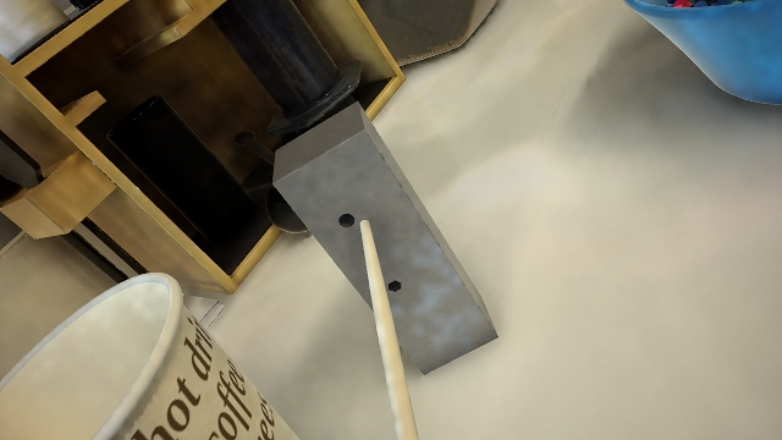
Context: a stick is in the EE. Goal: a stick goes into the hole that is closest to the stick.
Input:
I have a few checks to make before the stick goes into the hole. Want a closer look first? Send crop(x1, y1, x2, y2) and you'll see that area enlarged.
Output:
crop(270, 170, 400, 300)
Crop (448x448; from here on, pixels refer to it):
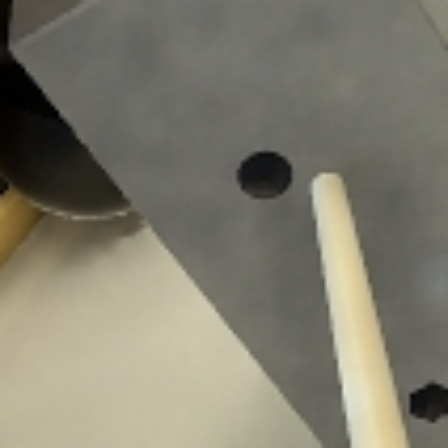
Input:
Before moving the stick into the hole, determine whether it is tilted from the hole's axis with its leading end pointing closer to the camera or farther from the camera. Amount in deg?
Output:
Closer, 8.0°
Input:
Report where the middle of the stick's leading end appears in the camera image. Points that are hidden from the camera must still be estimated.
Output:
(326, 183)
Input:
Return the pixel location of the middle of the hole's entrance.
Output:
(265, 175)
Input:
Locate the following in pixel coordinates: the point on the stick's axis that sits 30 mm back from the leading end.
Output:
(368, 387)
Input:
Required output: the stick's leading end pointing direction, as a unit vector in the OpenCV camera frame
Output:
[-0.16, -0.61, 0.77]
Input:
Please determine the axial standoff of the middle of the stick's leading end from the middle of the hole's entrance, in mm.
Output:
1 mm
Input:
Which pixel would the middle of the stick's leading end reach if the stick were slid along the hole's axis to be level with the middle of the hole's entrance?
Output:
(325, 176)
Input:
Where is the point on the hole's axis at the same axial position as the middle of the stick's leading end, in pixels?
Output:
(266, 182)
